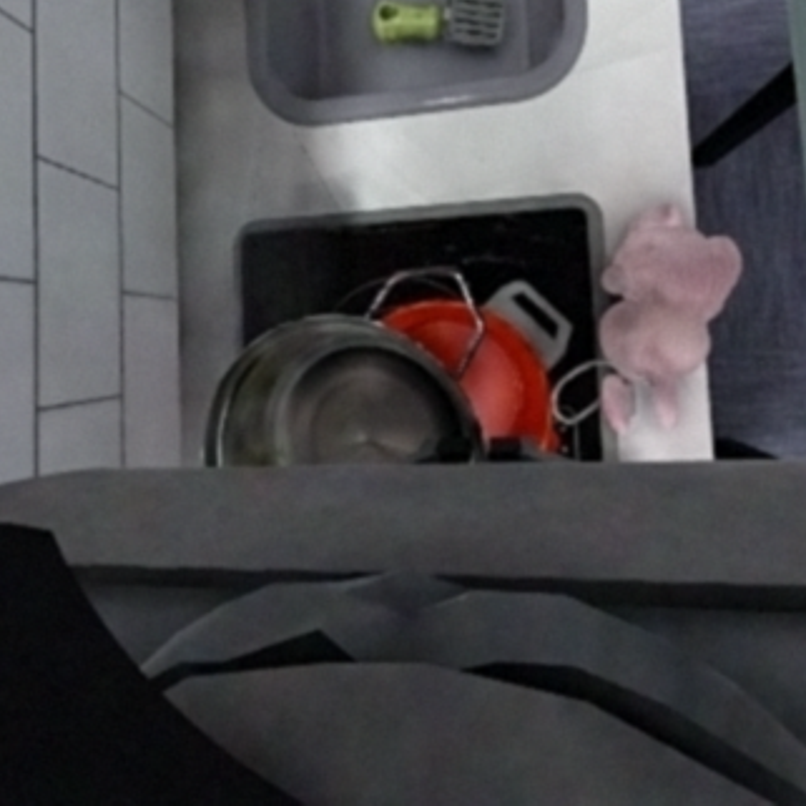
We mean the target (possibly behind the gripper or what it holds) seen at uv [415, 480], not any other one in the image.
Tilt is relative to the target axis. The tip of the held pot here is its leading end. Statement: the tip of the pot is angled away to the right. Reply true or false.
true
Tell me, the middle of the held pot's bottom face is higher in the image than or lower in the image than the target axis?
higher
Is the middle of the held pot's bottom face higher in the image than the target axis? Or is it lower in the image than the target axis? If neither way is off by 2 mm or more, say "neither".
higher
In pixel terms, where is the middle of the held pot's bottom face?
(368, 439)
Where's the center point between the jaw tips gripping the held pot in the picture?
(481, 458)
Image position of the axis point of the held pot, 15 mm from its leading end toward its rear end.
(353, 453)
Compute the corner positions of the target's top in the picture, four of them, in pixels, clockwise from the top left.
(239, 233), (589, 205), (622, 770), (252, 738)
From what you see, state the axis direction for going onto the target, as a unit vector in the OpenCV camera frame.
[0.13, 0.03, 0.99]
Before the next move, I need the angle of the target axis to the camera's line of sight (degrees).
21.3°
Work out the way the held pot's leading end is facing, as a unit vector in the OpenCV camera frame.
[0.22, -0.06, 0.97]
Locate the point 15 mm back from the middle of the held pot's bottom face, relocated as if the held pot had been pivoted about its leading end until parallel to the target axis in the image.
(356, 450)
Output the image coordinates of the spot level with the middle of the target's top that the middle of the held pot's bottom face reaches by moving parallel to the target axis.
(393, 416)
